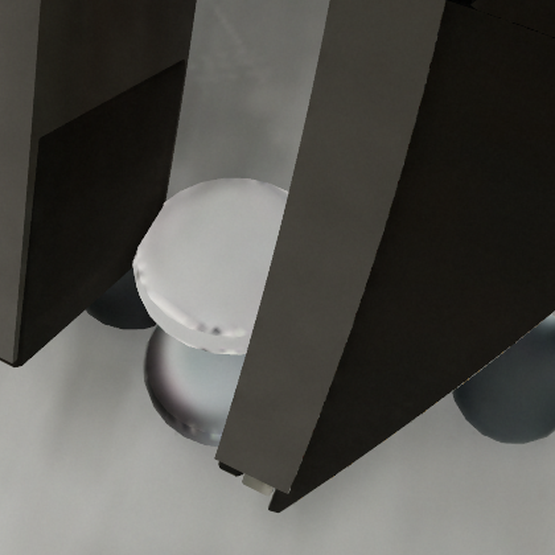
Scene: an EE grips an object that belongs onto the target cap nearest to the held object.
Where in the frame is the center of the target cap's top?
x=228, y=357

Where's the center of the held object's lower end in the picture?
x=233, y=267

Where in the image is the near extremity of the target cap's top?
x=229, y=438

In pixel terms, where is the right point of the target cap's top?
x=315, y=354

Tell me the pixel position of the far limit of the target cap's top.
x=226, y=283

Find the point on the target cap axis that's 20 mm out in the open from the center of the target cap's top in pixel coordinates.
x=223, y=251

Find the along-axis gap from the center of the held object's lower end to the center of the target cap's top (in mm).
14.6 mm

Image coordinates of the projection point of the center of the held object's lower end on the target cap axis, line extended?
x=225, y=284

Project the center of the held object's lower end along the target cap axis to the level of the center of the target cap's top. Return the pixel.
x=235, y=342

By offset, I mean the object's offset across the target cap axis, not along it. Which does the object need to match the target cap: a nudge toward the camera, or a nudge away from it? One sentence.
It needs a nudge toward the camera.

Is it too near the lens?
No
